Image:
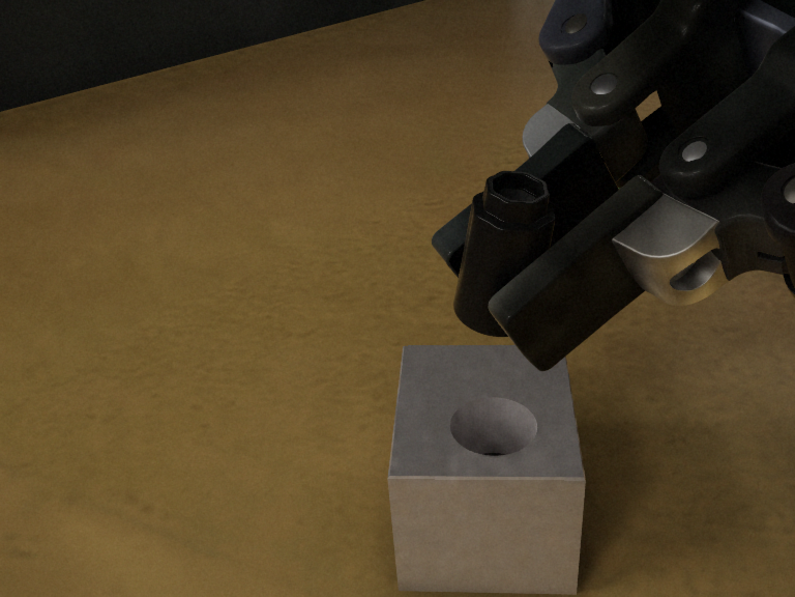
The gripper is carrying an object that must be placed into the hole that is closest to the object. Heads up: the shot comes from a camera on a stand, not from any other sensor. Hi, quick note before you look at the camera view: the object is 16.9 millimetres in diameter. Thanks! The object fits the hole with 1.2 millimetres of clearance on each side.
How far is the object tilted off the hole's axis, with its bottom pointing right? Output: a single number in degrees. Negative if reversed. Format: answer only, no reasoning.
-8.2

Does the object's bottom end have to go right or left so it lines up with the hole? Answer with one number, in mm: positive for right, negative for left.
-0.3

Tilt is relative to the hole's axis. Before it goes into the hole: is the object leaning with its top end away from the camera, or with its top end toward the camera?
toward

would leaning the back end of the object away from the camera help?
yes

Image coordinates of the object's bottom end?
(494, 309)

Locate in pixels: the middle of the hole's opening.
(493, 425)

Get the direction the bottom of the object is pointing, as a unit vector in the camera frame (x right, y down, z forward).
[-0.07, 0.77, 0.64]

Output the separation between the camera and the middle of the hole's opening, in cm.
19.0 cm

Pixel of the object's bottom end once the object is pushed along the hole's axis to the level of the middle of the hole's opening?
(494, 426)
